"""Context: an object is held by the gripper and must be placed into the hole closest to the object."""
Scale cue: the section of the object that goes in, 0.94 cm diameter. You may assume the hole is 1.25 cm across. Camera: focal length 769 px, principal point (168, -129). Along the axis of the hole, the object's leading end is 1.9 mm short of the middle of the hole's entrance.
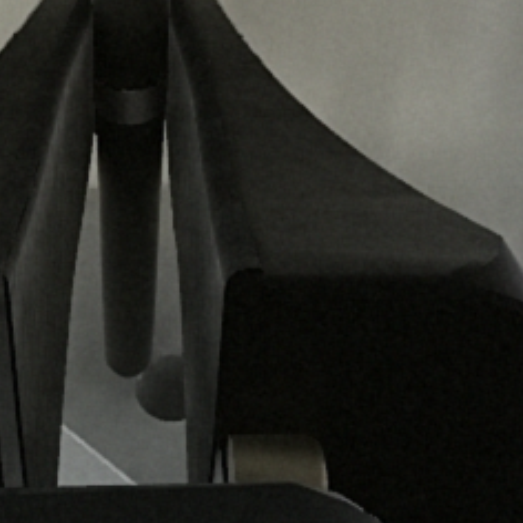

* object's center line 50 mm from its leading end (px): (130, 130)

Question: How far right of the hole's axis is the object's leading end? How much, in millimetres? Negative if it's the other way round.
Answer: -7.2

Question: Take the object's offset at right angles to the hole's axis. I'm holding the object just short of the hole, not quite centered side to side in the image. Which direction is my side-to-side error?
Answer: Leftward.
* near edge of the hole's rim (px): (171, 422)
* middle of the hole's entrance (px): (170, 382)

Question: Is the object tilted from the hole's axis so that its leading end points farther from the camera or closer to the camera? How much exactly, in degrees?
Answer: 0°

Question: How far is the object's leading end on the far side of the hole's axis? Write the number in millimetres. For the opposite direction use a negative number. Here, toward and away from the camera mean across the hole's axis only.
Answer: 1.3

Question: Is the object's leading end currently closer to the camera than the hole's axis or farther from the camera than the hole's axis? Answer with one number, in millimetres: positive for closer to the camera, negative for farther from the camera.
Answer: -1.3
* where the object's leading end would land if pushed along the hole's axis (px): (128, 374)

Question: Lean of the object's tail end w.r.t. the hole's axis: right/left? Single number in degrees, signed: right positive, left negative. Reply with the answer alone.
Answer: 0
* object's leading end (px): (128, 366)
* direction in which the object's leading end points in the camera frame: [-0.02, 0.92, 0.38]
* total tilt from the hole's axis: 0°
